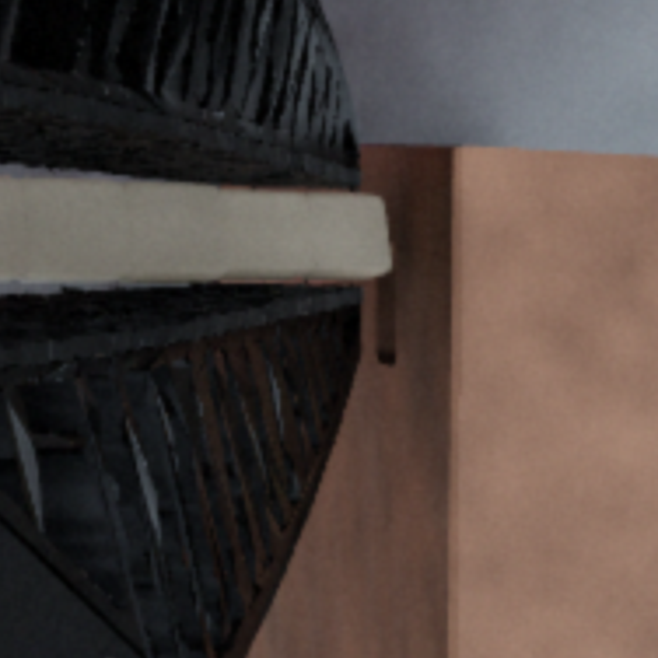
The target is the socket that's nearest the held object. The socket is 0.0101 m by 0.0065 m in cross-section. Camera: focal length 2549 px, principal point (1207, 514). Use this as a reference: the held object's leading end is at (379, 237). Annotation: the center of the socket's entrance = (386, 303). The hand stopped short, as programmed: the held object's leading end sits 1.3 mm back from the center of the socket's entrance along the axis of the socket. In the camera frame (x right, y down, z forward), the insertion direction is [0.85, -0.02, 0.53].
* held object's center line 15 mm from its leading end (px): (202, 233)
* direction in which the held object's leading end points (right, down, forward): [0.65, -0.06, 0.76]
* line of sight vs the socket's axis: 76°
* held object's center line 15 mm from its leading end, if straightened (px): (181, 231)
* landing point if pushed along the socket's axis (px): (394, 238)
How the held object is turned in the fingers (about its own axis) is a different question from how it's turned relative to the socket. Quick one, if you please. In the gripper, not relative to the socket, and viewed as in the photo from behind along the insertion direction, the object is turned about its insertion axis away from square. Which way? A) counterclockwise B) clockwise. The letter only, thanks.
A
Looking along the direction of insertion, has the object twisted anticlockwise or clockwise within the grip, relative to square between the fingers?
anticlockwise
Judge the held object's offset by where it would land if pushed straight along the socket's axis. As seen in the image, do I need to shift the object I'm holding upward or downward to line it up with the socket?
downward
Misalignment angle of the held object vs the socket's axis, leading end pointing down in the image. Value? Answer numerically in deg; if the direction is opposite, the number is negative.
-1
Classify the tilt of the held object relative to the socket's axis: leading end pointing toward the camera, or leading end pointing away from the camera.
away
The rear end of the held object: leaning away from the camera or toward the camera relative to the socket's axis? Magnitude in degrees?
toward, 18°
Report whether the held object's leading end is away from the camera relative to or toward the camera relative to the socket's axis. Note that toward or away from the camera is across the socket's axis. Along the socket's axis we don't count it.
toward
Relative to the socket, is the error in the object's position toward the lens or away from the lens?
Toward the lens
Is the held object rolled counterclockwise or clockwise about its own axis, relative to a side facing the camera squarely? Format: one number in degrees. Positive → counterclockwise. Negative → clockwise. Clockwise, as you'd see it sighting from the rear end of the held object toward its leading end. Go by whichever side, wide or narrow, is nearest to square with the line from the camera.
+12
